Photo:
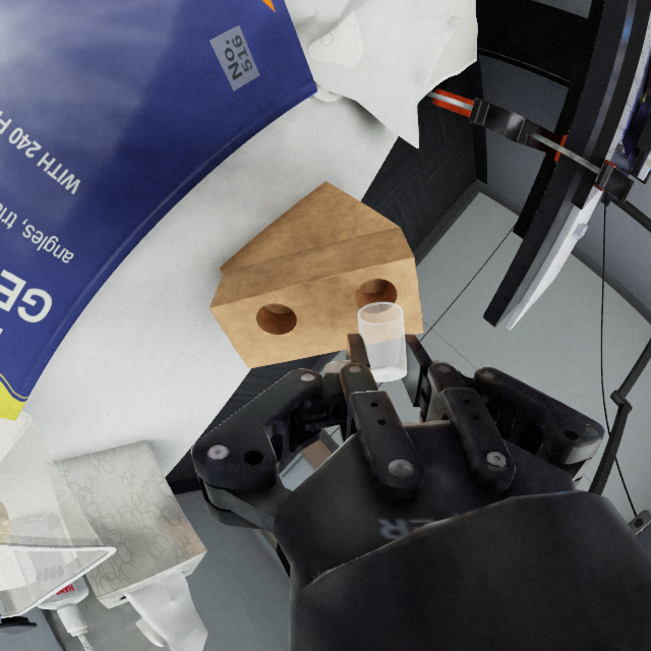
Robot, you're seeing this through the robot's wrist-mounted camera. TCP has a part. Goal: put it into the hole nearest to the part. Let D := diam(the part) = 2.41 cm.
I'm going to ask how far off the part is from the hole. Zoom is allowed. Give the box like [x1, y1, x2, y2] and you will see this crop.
[330, 230, 510, 410]
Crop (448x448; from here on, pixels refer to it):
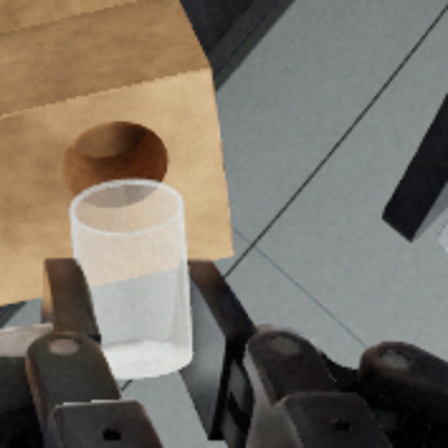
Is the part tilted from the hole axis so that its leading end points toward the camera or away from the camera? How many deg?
21 degrees toward
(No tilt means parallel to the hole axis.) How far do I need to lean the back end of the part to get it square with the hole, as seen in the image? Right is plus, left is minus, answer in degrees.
7°
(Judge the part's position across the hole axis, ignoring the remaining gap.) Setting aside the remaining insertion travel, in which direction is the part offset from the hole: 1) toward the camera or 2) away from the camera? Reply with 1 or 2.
1
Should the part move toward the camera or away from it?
away
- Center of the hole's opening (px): (115, 166)
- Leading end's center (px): (126, 207)
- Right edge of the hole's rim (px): (168, 155)
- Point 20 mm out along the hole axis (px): (127, 223)
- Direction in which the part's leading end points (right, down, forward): [0.01, -0.89, 0.45]
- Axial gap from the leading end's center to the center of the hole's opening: 17 mm
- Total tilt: 22 degrees
